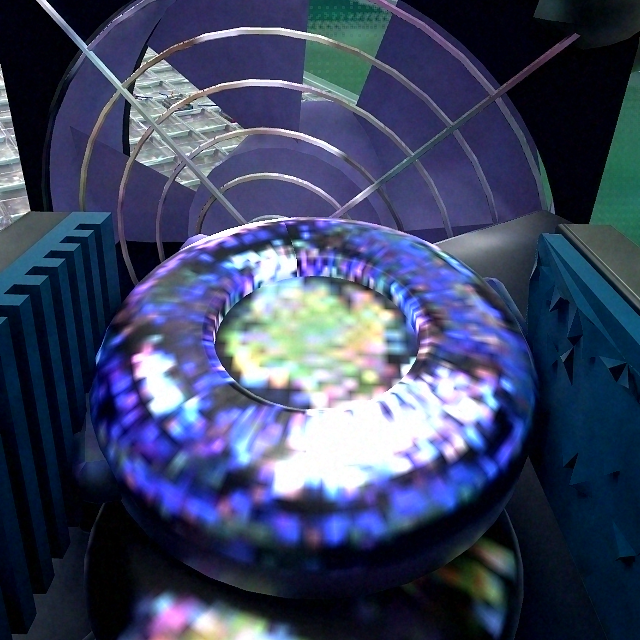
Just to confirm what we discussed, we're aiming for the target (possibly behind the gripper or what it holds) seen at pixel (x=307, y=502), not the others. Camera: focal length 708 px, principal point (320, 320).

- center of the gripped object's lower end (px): (314, 403)
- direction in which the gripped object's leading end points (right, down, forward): [-0.02, 0.71, 0.70]
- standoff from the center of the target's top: 4.9 mm
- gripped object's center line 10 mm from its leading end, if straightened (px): (318, 327)
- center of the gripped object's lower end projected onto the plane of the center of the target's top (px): (313, 436)

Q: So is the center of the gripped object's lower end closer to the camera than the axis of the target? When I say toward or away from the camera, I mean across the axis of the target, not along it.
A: no

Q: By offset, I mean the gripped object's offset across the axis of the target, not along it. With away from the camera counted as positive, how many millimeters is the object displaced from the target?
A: 9.7 mm

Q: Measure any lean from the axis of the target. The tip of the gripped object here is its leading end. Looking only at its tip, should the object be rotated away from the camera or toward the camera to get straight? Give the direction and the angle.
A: Toward the camera, 11°

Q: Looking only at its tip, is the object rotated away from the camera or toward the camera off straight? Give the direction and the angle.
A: Away from the camera, 11°
